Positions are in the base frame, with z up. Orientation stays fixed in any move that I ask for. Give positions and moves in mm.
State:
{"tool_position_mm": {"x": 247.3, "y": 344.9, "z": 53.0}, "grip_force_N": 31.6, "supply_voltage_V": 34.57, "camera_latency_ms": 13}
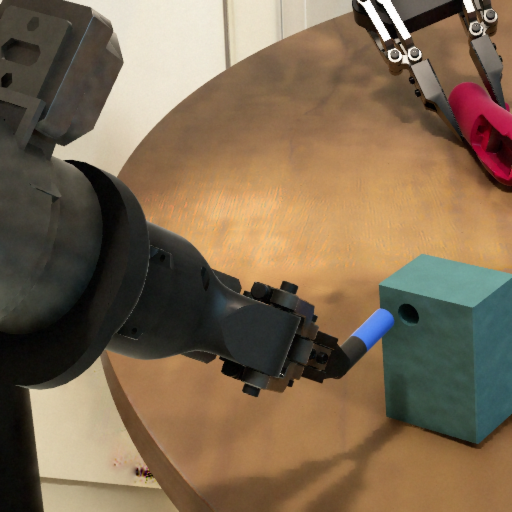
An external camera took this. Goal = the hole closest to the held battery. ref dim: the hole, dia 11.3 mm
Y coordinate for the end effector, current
344.9 mm
